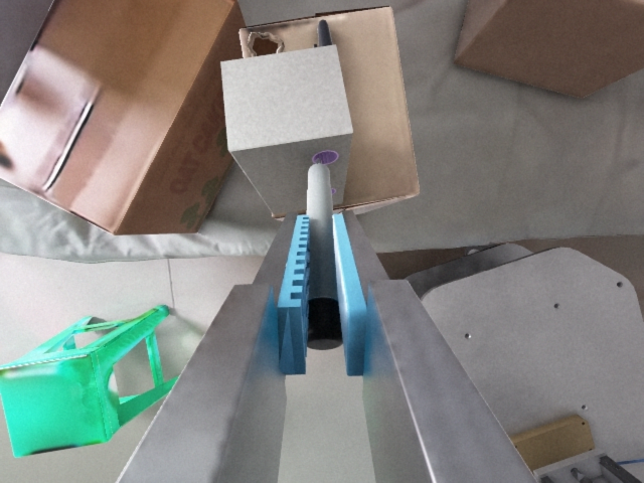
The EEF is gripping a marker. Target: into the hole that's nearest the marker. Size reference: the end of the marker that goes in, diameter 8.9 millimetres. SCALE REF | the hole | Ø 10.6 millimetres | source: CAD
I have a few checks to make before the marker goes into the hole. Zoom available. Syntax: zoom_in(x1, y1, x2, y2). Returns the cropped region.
zoom_in(280, 130, 390, 240)
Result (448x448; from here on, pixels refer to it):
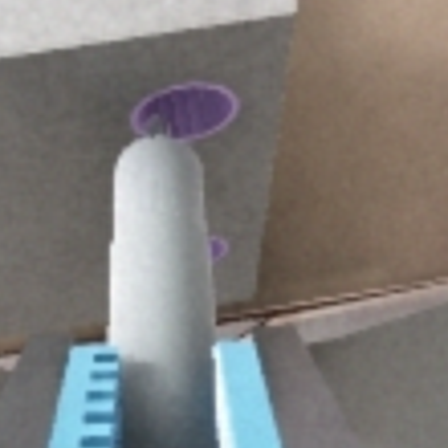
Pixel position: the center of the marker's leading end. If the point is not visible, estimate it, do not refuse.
(157, 121)
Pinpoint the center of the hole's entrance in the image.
(184, 114)
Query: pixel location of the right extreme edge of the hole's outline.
(232, 105)
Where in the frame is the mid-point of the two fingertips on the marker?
(165, 427)
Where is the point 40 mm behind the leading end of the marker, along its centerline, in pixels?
(164, 387)
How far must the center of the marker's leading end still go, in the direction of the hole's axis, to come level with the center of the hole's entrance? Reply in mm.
0 mm
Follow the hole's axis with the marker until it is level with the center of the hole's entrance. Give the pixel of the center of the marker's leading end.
(157, 119)
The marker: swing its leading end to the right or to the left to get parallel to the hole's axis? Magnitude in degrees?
Left, 4 deg
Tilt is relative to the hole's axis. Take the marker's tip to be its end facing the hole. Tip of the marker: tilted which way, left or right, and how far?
4° to the right
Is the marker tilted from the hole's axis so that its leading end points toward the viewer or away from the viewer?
Away
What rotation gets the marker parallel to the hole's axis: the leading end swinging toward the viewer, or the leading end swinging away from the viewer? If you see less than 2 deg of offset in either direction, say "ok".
Toward
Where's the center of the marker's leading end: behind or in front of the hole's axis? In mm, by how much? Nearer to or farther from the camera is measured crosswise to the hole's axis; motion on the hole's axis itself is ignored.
0 mm
